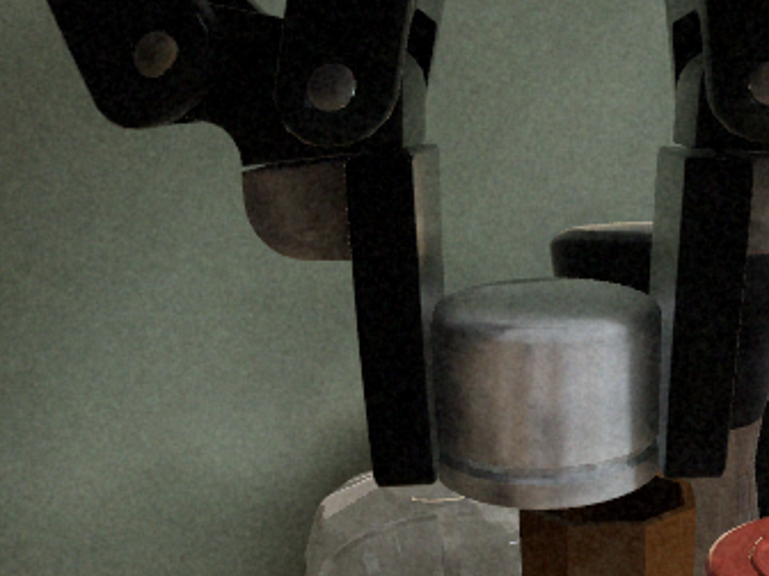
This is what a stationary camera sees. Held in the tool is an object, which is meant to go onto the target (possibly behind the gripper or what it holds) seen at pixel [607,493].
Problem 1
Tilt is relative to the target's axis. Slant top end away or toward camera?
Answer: away
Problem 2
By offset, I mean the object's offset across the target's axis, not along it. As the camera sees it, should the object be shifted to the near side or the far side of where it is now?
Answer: the far side
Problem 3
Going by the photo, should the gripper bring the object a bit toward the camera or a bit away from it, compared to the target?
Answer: A bit away from the camera, 1.5 mm.
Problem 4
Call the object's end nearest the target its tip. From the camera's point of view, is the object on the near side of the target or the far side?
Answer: The near side.
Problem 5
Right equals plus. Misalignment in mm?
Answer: -7.8 mm
